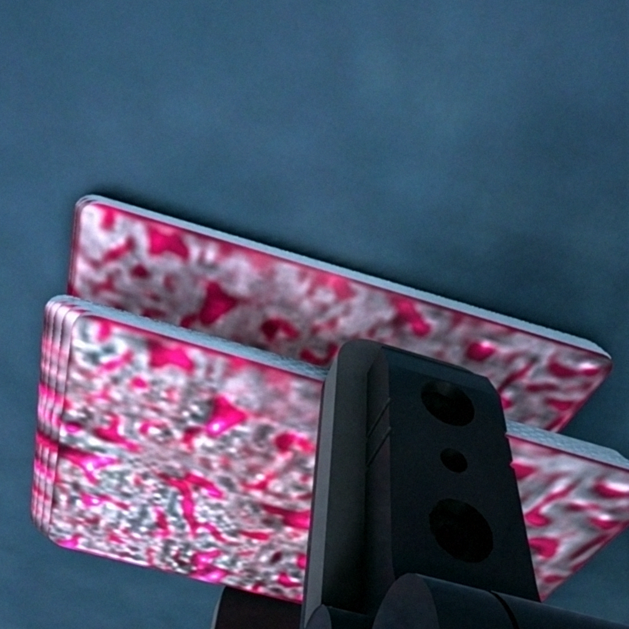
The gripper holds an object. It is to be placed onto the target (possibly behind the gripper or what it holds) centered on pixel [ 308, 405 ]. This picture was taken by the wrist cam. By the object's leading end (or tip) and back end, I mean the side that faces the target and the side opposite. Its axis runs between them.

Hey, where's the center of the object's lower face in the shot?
(299, 490)
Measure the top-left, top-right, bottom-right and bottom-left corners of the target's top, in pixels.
(76, 195), (623, 360), (463, 546), (52, 443)
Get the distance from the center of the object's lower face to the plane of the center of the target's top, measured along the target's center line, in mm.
14.4 mm
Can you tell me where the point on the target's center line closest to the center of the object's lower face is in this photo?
(301, 470)
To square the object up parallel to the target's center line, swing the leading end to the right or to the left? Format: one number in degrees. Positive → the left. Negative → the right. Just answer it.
0
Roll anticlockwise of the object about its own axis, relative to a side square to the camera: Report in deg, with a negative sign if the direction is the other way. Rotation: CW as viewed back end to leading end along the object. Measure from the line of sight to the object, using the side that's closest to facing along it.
-12
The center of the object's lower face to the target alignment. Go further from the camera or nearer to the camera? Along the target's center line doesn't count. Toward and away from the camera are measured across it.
nearer
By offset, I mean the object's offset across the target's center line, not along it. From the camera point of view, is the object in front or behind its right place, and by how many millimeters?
Behind, 5.4 mm
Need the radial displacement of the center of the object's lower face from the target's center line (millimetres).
5.4 mm
